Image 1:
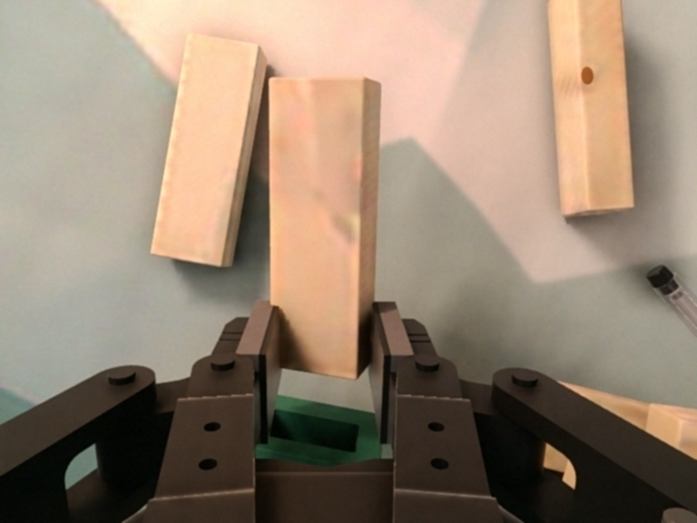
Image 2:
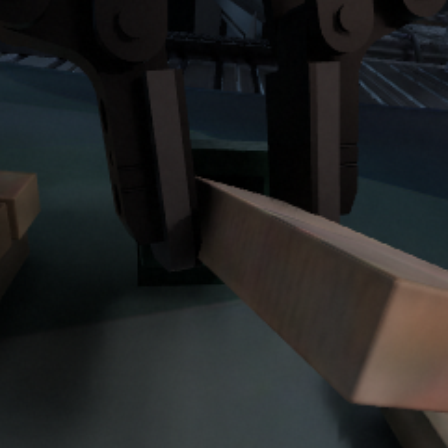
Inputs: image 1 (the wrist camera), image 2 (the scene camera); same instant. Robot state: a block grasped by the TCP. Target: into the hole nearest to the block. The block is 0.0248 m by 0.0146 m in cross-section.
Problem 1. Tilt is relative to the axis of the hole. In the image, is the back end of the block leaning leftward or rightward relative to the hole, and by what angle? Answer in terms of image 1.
Leftward, 8°

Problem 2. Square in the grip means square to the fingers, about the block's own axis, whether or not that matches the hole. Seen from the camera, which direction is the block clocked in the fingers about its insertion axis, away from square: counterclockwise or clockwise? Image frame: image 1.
clockwise

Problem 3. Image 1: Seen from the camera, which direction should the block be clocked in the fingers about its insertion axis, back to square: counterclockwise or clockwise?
counterclockwise

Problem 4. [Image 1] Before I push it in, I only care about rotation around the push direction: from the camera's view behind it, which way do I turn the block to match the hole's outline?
Counterclockwise
